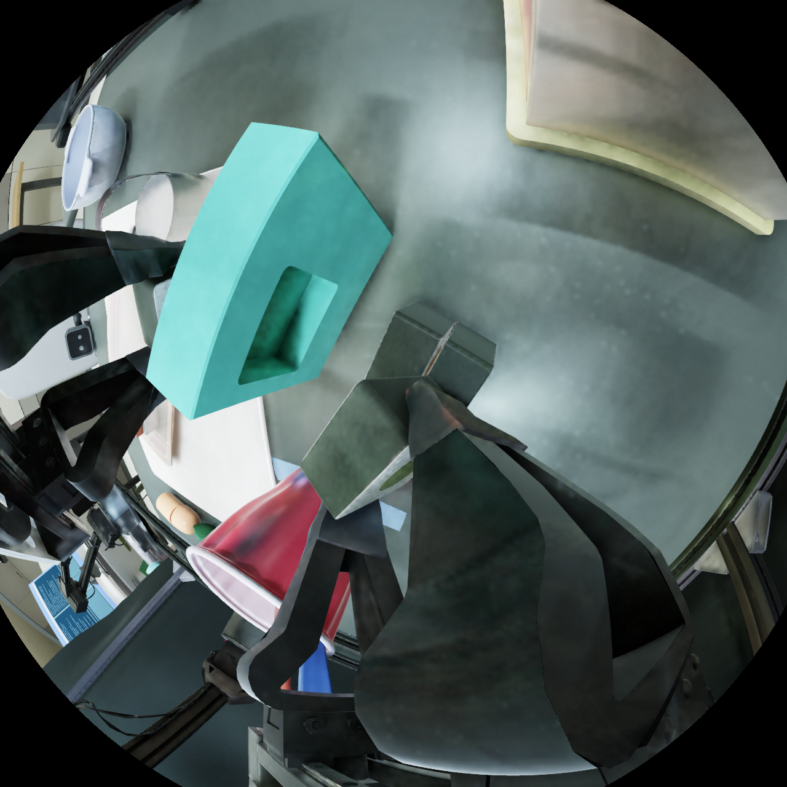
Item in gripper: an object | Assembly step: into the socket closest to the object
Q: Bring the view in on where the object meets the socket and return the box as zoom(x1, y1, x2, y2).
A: zoom(90, 210, 460, 580)
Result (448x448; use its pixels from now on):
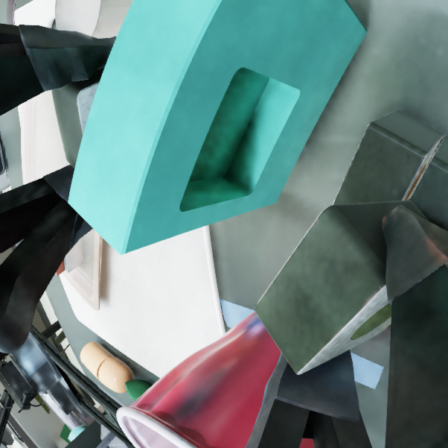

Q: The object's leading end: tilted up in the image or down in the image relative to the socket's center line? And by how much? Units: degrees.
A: 18° up

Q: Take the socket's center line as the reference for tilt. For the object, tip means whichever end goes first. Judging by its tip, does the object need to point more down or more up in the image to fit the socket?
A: down

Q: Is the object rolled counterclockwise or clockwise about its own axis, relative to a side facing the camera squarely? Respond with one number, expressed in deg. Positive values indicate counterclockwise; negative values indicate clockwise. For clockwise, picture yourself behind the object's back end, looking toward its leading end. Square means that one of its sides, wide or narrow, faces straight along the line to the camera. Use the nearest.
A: 36

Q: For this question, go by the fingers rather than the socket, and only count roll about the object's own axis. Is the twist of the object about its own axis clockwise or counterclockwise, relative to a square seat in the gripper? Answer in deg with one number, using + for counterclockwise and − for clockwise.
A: -1

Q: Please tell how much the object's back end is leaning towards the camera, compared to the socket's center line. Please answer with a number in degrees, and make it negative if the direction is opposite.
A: 17

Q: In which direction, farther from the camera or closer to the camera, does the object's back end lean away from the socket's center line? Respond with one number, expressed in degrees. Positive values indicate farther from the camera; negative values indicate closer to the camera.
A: -17

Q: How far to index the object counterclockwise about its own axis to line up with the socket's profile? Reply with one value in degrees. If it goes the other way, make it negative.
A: -9

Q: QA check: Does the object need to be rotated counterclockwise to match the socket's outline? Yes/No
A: No

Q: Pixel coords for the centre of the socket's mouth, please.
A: [245, 142]

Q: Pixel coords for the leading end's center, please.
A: [333, 250]

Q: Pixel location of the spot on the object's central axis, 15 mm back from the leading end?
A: [368, 295]

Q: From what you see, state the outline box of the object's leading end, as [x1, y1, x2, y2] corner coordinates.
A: [248, 197, 412, 306]

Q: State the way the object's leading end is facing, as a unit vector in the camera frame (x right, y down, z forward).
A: [-0.60, -0.72, 0.36]

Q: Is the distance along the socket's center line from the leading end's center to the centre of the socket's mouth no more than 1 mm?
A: No

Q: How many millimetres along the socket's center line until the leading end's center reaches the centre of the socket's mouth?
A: 37.8 mm

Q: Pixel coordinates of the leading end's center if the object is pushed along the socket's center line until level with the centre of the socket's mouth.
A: [221, 177]

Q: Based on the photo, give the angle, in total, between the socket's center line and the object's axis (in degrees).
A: 25
